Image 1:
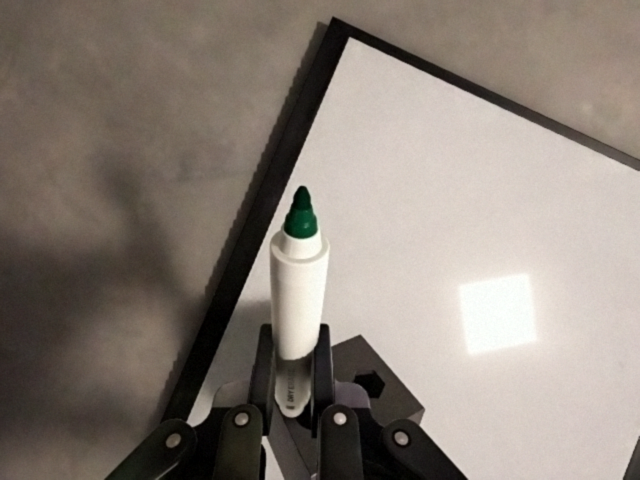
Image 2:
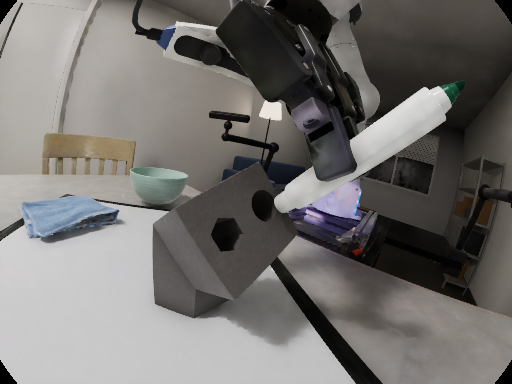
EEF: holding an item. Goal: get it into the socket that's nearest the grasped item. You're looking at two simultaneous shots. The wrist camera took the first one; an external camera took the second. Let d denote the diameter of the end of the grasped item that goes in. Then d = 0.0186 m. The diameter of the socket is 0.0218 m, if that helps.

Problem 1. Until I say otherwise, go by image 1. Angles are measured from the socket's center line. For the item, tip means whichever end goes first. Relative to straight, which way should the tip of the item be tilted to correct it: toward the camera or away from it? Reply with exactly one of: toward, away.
toward
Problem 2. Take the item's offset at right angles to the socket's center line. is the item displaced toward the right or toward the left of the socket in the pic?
toward the left
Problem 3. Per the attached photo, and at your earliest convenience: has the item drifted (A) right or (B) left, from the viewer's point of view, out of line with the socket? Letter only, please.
B
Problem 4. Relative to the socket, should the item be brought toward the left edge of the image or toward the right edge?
It should be brought toward the right edge.
